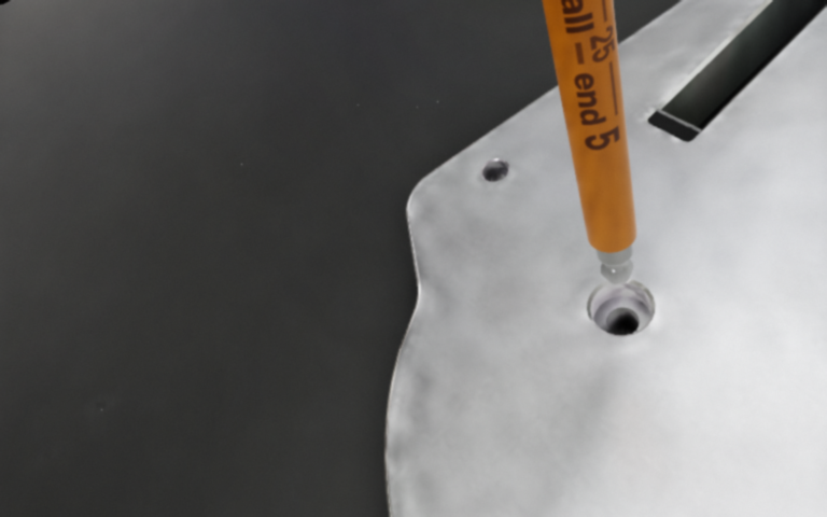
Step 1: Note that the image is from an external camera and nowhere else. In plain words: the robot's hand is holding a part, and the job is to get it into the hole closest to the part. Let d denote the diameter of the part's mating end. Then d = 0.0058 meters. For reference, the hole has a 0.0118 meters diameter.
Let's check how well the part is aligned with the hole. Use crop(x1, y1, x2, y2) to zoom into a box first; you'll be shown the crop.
crop(440, 90, 760, 410)
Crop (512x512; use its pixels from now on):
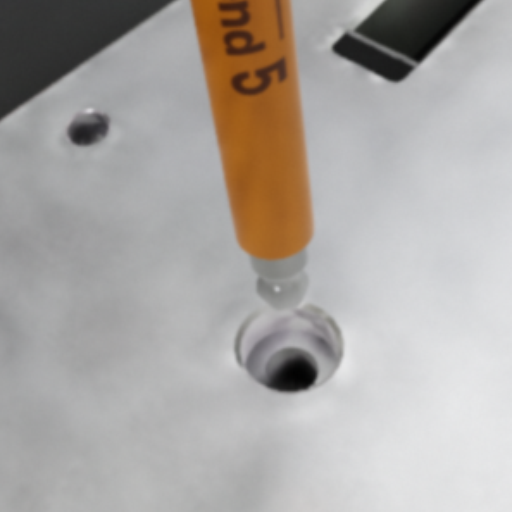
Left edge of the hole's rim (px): (239, 351)
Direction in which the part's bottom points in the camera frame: [0.30, 0.59, 0.75]
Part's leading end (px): (284, 295)
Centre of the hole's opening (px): (288, 346)

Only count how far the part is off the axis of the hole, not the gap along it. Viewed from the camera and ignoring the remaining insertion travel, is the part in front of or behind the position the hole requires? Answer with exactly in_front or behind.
in_front

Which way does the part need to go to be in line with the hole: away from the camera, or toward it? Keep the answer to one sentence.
It needs to go away from the camera.
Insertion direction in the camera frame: [0.30, 0.52, 0.80]
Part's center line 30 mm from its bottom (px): (254, 99)
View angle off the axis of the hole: 27.8 degrees

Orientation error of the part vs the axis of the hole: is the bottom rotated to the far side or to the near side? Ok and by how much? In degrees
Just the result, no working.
Near side, 5.0 degrees

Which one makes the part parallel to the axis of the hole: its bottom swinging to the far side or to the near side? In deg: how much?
Far side, 5.0 degrees
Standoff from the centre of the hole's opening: 21.0 mm

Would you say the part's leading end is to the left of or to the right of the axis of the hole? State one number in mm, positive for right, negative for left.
0.3
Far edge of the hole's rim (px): (282, 304)
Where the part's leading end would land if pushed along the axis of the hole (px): (295, 382)
